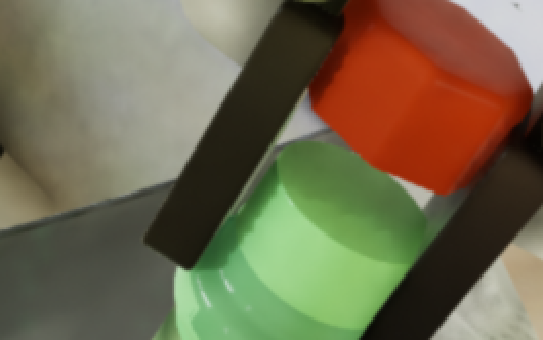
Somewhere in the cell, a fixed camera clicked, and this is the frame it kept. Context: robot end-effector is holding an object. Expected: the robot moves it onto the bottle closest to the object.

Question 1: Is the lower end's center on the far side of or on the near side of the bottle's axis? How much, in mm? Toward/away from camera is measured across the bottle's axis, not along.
Far side, 1.8 mm

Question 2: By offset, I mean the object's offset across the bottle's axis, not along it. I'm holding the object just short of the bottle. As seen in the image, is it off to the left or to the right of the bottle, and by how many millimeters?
To the left, 1.6 mm

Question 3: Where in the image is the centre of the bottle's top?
(356, 199)

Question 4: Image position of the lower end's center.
(391, 124)

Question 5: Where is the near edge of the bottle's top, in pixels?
(330, 239)

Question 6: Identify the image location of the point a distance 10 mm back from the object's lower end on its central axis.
(436, 59)

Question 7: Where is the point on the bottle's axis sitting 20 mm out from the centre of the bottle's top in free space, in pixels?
(444, 72)

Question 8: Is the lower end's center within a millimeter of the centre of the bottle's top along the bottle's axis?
No

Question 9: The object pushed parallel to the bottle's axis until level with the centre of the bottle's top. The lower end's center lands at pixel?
(349, 186)

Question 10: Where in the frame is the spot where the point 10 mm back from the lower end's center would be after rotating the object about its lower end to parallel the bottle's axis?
(436, 59)
